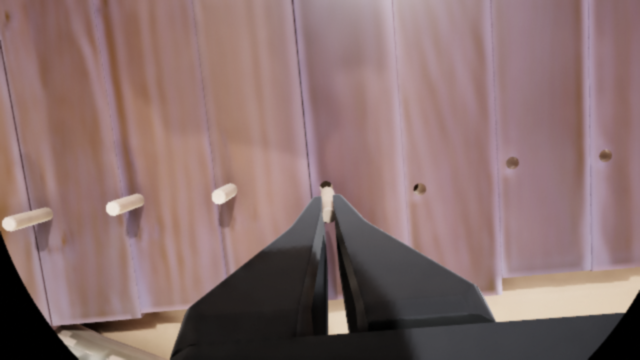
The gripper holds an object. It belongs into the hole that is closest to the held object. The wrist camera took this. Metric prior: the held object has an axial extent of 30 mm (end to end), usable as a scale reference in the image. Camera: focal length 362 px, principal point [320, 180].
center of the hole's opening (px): [326, 187]
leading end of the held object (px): [327, 192]
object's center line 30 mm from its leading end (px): [328, 215]
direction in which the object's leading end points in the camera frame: [0.01, -0.23, 0.97]
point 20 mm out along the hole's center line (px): [327, 194]
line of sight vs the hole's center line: 7.7°
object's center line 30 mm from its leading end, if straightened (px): [329, 205]
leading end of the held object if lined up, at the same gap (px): [326, 188]
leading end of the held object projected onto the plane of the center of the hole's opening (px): [327, 191]
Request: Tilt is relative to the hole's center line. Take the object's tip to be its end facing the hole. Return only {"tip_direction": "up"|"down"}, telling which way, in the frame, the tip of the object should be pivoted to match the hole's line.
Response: {"tip_direction": "down"}
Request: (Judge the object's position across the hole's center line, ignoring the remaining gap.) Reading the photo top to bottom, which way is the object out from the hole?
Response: Toward the bottom
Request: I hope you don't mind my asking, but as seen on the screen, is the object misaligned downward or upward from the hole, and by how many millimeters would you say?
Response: Downward, 1.7 mm
